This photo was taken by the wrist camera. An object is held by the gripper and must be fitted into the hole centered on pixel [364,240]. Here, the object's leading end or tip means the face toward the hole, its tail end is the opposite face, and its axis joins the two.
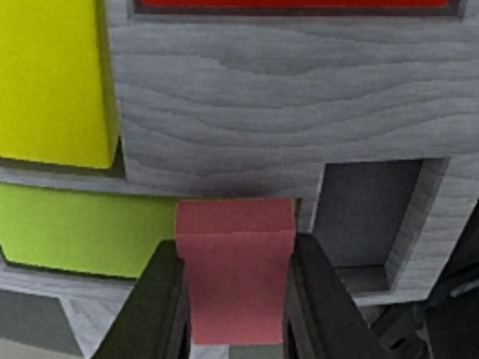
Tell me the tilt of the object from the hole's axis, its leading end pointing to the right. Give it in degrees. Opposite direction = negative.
-1
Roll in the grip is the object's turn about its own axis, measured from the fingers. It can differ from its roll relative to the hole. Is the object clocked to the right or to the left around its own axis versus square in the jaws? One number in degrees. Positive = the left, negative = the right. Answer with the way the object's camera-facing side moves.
1
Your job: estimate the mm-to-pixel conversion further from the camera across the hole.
2.8
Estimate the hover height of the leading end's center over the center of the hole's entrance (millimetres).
3.2 mm
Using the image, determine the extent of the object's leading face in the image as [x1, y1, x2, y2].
[176, 194, 292, 317]
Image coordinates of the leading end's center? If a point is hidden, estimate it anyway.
(236, 266)
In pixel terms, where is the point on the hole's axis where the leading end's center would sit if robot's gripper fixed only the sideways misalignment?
(366, 254)
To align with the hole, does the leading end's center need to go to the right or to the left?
right
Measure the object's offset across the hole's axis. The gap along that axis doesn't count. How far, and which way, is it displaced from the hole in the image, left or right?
24.9 mm left
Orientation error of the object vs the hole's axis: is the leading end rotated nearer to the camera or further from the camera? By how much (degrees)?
0°
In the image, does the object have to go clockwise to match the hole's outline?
Yes.
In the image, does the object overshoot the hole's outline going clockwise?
No.
